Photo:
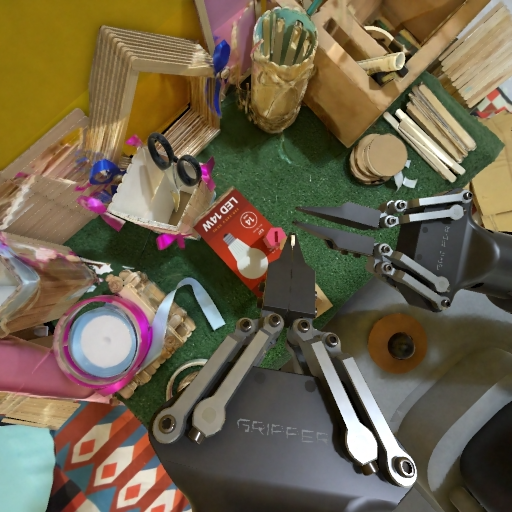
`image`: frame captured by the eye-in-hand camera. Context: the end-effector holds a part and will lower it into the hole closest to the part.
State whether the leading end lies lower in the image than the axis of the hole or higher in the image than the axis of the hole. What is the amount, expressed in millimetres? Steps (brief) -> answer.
Leading end at [281, 244], hole at [276, 236]
Gap along the axis ≈ 1.8 mm
Pushed straight in, it lands at [280, 244]
Its miss has a component of 8.0 px down in the image
Scale that way ≈ 0.94 px/mm
Offset = 8.0 / 0.94 = 8.5 mm
Answer: lower, 8.5 mm
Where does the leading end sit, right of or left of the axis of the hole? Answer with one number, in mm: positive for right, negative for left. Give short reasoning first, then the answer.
Leading end at [281, 244], hole at [276, 236]
Gap along the axis ≈ 1.8 mm
Pushed straight in, it lands at [280, 244]
Its miss has a component of 4.5 px right
Scale that way ≈ 0.93 px/mm
Offset = 4.5 / 0.93 = 4.8 mm
Answer: 4.8
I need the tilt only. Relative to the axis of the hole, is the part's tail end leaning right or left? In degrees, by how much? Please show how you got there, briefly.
Leading end at [281, 244]
50 mm back along its center line: [284, 244]
If it were straight, that would be at [289, 241]
The difference has a component of 5.0 px left
At about 1.14 px/mm, that's 5.0 / 1.14 = 4.4 mm
Its tail end leans asin(4.4 / 50) = 5° that way, so its leading end points right
Answer: left, 5°
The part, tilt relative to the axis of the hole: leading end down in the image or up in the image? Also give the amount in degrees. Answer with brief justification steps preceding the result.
Leading end at [281, 244]
50 mm back along its center line: [284, 244]
If it were straight, that would be at [289, 241]
The difference has a component of 2.8 px down in the image
At about 1.15 px/mm, that's 2.8 / 1.15 = 2.4 mm
Its tail end leans asin(2.4 / 50) = 3° that way, so its leading end points up in the image
Answer: up, 3°
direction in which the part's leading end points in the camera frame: [0.04, -0.04, 1.00]
